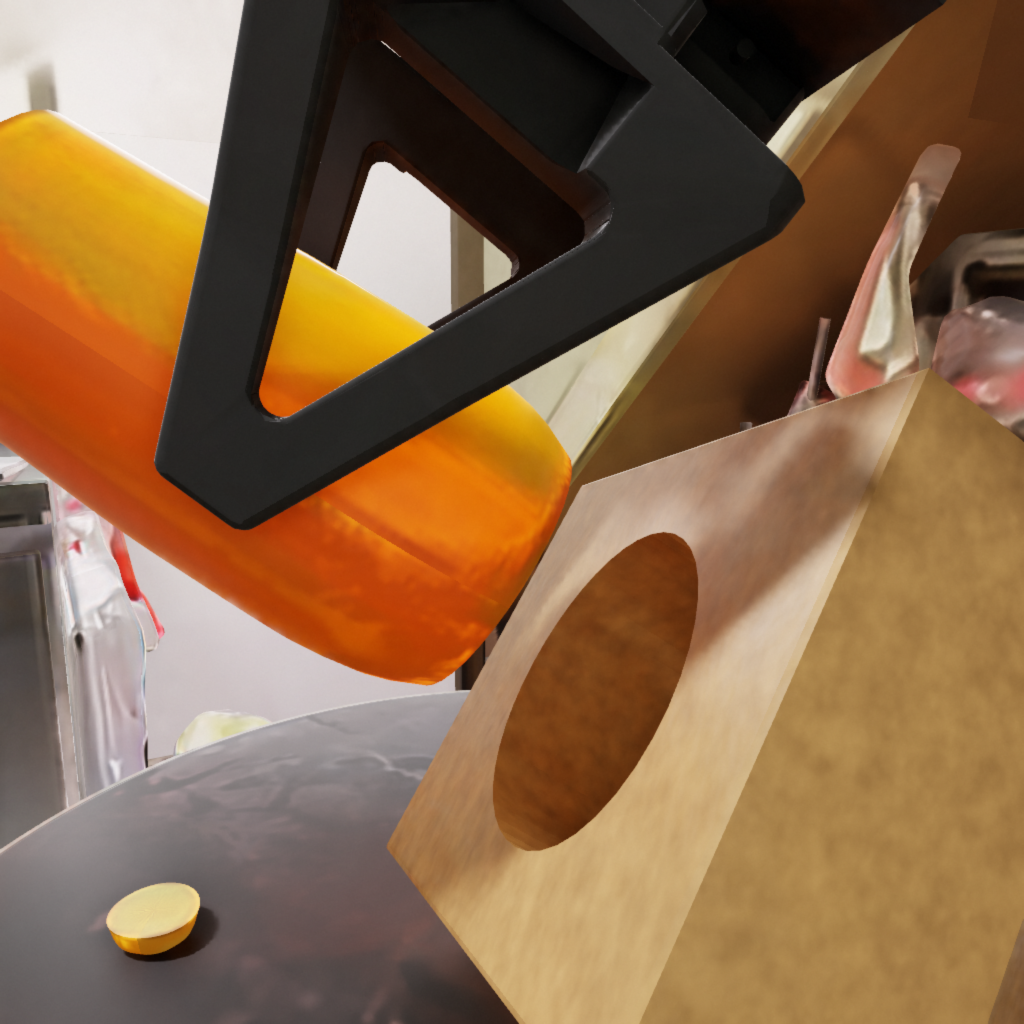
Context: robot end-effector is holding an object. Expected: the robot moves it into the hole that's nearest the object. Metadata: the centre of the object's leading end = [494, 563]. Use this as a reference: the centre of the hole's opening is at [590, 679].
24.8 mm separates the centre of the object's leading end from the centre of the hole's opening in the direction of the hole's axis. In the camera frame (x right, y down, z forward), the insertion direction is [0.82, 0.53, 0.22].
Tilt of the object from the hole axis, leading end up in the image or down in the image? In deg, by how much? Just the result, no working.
Down, 1 degree

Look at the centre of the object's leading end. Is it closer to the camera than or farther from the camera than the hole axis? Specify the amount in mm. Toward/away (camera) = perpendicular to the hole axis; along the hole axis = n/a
Farther, 2.8 mm

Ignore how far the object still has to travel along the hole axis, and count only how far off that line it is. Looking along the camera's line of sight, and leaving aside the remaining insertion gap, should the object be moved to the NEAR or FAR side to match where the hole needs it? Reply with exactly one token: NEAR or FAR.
NEAR

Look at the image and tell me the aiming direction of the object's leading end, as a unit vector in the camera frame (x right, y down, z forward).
[0.81, 0.54, 0.23]

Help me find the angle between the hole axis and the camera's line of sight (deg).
68 degrees

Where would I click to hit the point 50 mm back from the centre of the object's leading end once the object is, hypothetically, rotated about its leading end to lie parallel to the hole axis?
[236, 402]

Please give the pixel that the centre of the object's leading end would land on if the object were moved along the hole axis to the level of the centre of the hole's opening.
[609, 635]
